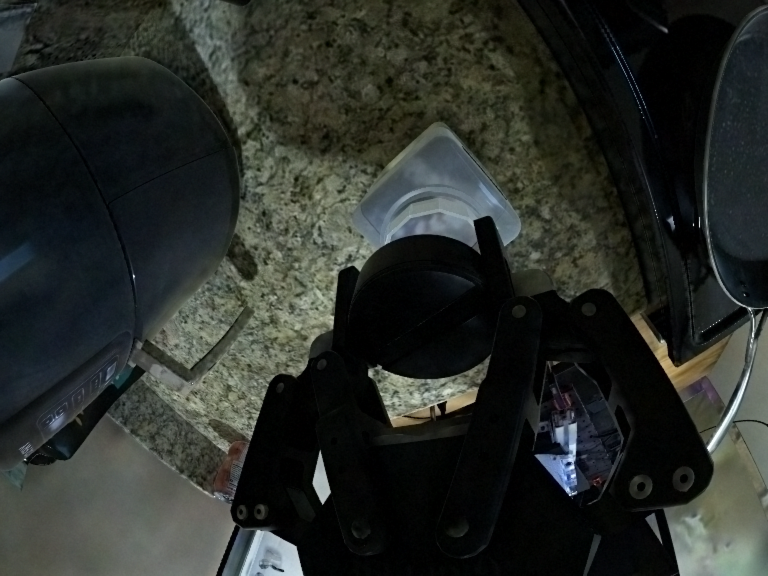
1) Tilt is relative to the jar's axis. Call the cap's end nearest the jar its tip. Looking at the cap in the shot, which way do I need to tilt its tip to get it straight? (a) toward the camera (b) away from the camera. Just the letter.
b

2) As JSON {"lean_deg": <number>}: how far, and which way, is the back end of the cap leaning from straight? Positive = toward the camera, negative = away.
{"lean_deg": -7}

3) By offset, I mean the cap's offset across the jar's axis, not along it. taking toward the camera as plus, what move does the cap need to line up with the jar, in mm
+4.7 mm

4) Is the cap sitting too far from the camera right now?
Yes

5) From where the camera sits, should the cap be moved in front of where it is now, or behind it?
in front

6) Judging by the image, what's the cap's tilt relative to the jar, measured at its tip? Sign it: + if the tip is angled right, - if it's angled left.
-2°

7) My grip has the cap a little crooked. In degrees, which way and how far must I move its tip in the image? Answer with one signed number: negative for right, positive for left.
-2°

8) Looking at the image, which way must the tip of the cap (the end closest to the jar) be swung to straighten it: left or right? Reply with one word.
right

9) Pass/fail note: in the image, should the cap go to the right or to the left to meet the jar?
To the right
